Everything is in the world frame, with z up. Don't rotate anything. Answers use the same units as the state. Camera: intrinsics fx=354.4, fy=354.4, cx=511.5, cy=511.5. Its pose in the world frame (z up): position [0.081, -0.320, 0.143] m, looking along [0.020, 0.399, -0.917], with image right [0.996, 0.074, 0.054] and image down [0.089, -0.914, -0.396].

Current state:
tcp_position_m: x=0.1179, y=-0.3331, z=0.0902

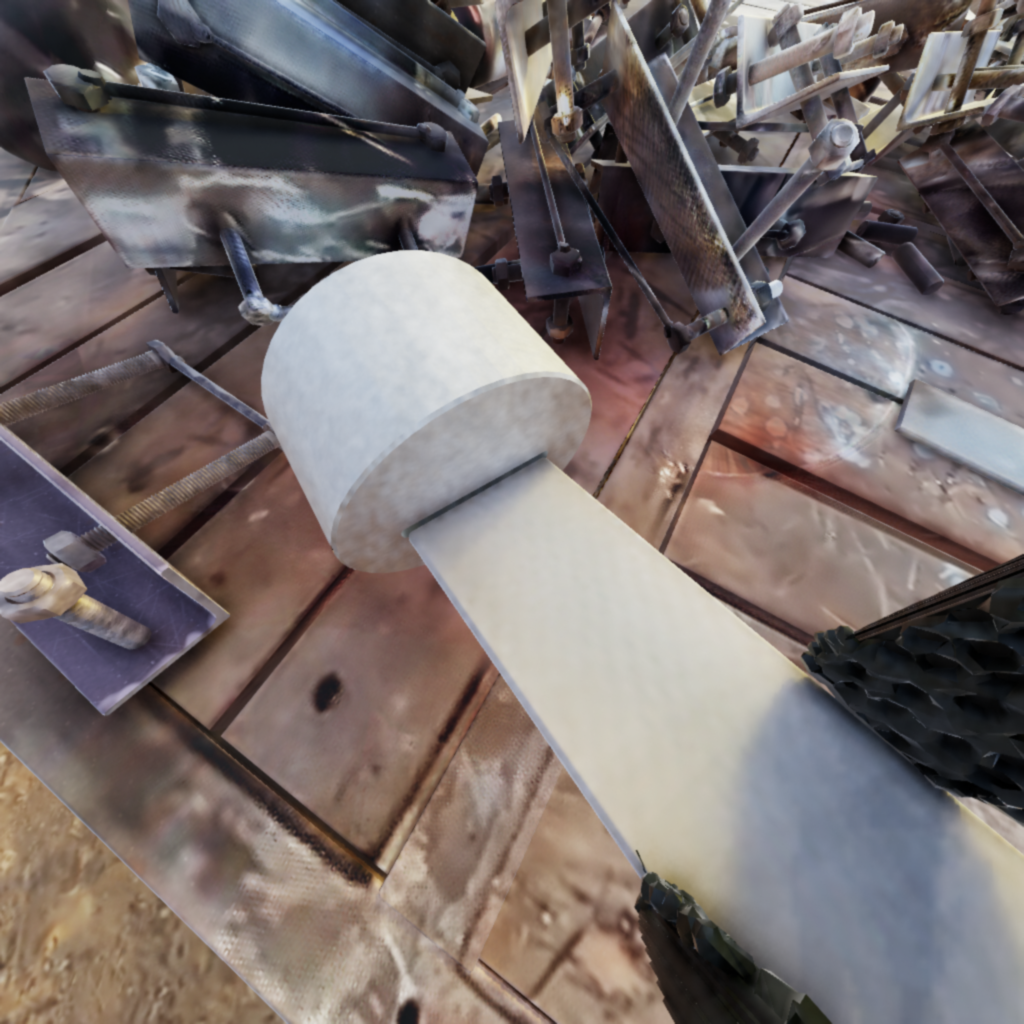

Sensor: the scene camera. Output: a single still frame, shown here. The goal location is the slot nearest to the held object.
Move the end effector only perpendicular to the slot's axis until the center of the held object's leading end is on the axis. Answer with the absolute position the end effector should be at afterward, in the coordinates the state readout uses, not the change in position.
x=0.1179, y=-0.3331, z=0.0895
